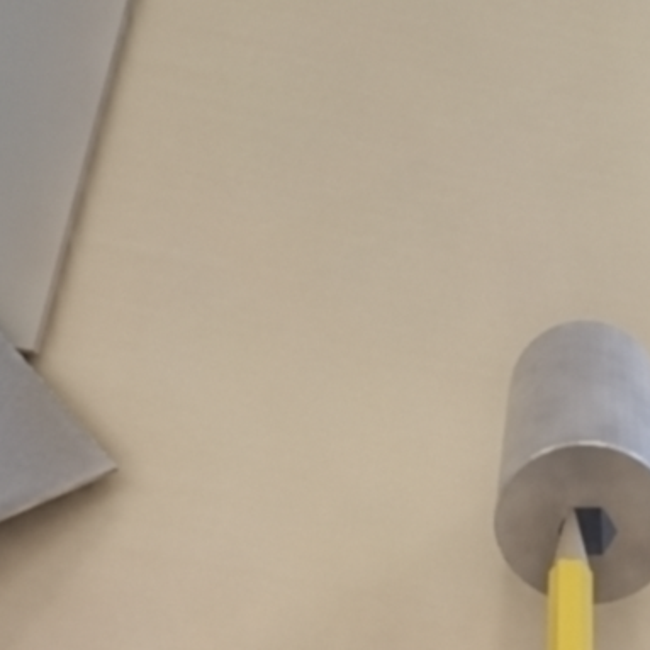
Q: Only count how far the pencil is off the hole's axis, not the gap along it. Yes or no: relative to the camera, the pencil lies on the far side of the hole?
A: No
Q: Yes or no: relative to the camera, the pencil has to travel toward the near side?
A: No
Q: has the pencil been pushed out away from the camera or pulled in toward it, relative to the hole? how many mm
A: pulled in toward the camera, 7 mm
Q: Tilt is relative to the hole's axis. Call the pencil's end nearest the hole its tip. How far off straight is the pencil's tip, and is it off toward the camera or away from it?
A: 13°, toward the camera
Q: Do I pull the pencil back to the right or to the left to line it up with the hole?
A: right
